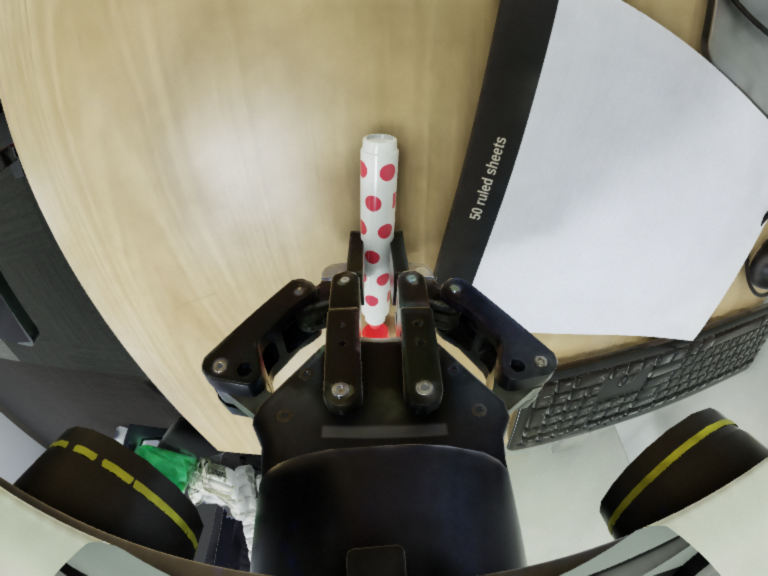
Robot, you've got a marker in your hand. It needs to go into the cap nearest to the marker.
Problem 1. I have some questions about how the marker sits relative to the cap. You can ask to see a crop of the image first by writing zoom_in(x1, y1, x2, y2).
zoom_in(330, 270, 430, 370)
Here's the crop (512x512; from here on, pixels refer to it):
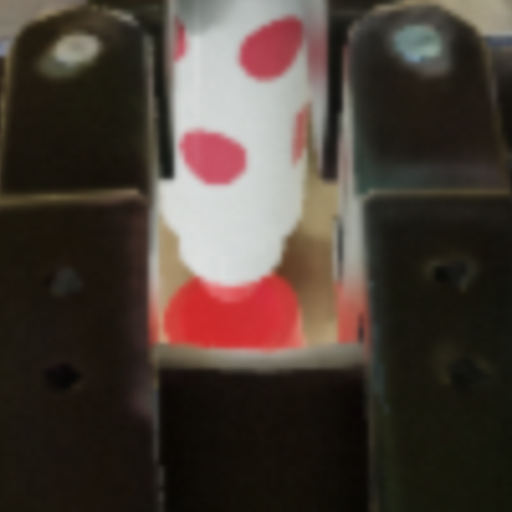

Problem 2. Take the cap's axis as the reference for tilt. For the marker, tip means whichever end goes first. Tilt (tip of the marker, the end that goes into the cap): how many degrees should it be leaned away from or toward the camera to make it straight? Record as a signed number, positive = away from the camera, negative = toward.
-2°

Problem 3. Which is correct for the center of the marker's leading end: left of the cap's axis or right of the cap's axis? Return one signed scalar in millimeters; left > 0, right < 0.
-0.6

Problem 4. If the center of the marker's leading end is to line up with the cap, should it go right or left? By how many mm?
0.6 mm left

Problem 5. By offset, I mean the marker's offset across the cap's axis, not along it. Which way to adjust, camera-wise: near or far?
Near.

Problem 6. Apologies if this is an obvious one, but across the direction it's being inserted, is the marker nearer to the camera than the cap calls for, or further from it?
further

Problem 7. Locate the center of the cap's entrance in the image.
(230, 316)

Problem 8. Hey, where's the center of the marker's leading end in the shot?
(229, 288)

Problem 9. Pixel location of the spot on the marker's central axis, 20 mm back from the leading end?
(232, 175)

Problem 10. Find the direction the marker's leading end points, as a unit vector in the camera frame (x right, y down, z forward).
[-0.03, 0.75, 0.67]

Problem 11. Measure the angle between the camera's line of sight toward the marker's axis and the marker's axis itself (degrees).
42

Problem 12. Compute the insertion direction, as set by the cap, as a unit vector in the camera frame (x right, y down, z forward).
[0.12, 0.74, 0.66]

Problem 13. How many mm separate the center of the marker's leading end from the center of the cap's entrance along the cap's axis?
3.3 mm

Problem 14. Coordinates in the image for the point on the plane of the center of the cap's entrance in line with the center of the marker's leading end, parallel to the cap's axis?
(233, 305)

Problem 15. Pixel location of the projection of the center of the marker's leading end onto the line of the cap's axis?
(226, 298)

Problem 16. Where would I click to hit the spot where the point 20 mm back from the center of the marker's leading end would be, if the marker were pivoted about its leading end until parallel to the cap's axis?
(206, 175)
